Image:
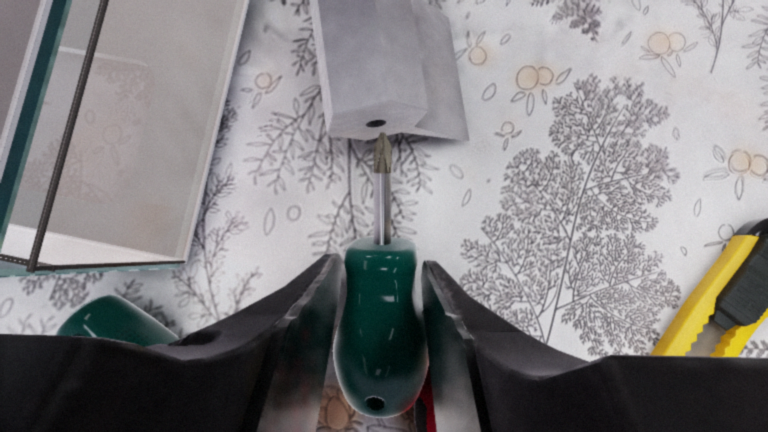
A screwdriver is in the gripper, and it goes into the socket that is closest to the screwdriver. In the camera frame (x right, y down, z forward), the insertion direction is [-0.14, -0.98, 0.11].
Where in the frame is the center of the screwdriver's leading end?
(382,132)

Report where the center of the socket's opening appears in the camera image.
(376,123)

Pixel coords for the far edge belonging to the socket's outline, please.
(376,127)

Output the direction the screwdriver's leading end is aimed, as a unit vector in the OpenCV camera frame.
[0.01, -0.98, -0.18]

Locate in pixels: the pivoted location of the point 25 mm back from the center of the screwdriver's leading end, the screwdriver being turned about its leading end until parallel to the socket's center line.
(393,206)

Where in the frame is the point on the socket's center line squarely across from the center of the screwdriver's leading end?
(377,136)

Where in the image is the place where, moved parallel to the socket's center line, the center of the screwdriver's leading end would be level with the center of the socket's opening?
(380,119)

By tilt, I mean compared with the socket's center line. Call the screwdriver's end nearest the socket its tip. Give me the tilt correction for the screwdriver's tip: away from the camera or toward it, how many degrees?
Away from the camera, 16°

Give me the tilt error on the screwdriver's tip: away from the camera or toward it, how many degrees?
Toward the camera, 16°

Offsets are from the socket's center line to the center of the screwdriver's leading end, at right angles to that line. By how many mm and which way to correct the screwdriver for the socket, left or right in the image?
2 mm left

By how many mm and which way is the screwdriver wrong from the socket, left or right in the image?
2 mm right

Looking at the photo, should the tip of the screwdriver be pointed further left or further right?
It should be pointed further left.

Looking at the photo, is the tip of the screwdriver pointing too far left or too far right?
It's pointing too far right.

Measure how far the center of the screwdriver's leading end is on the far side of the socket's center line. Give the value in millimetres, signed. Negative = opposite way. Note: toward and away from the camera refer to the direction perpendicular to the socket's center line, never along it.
-3

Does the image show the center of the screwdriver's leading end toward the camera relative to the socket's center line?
Yes
